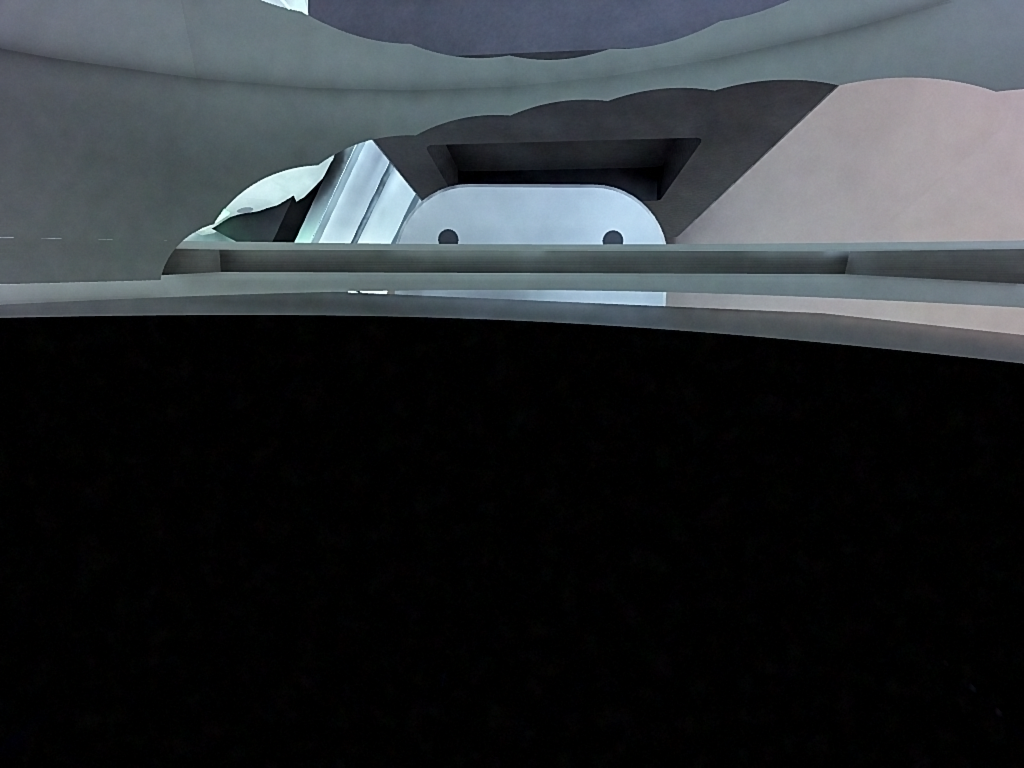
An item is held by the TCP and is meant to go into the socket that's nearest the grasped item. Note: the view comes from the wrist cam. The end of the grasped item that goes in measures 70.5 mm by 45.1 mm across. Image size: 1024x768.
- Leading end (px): [530, 203]
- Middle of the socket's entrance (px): [559, 176]
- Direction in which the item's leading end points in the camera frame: [0.01, -0.99, -0.13]
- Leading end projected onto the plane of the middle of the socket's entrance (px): [530, 177]
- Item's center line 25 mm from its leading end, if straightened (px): [529, 284]
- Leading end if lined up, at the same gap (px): [558, 203]

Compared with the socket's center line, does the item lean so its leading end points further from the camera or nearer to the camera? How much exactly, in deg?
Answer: Nearer, 4°

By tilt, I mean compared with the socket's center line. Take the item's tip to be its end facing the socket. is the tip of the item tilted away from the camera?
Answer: no

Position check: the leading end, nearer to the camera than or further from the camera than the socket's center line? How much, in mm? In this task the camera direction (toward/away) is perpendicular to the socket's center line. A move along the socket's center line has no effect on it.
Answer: 0 mm

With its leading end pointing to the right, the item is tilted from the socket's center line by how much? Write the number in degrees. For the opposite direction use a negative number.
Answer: 0

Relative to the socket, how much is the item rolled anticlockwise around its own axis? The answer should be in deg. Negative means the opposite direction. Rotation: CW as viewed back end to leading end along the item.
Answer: -3
